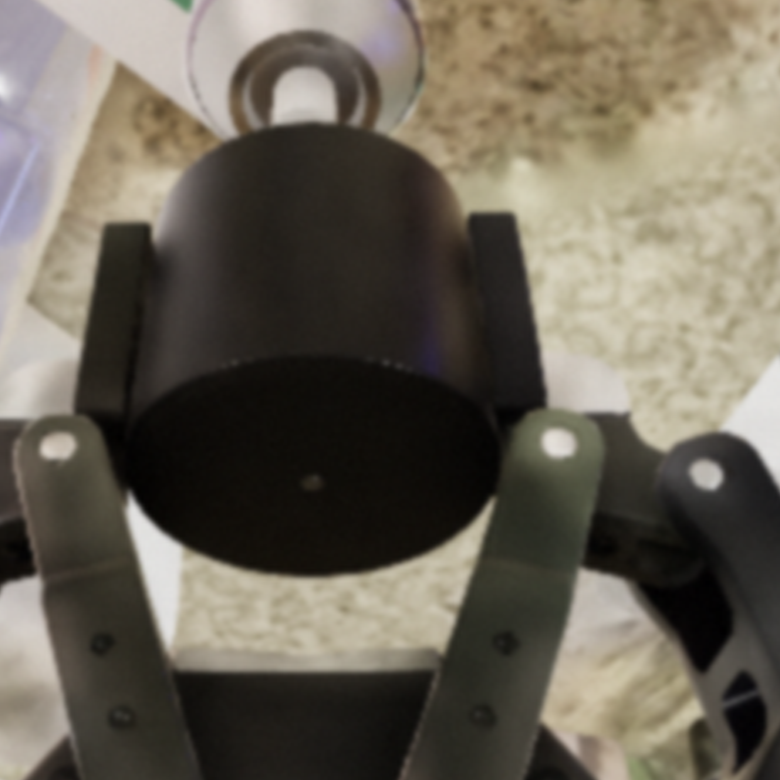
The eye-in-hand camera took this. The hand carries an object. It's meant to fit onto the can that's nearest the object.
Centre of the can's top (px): (303, 134)
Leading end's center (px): (312, 248)
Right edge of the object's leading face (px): (467, 249)
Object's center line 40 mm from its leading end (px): (312, 440)
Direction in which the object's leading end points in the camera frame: [0.02, -0.62, 0.79]
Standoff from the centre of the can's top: 28.1 mm
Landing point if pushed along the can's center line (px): (312, 163)

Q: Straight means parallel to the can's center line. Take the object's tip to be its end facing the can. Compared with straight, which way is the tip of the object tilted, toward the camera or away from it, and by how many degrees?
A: Toward the camera, 8°

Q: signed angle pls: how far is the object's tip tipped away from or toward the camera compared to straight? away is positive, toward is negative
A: -8°

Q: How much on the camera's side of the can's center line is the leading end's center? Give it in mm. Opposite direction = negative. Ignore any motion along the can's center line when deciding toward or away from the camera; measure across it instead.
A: -6.1

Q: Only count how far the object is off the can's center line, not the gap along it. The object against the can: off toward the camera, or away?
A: away
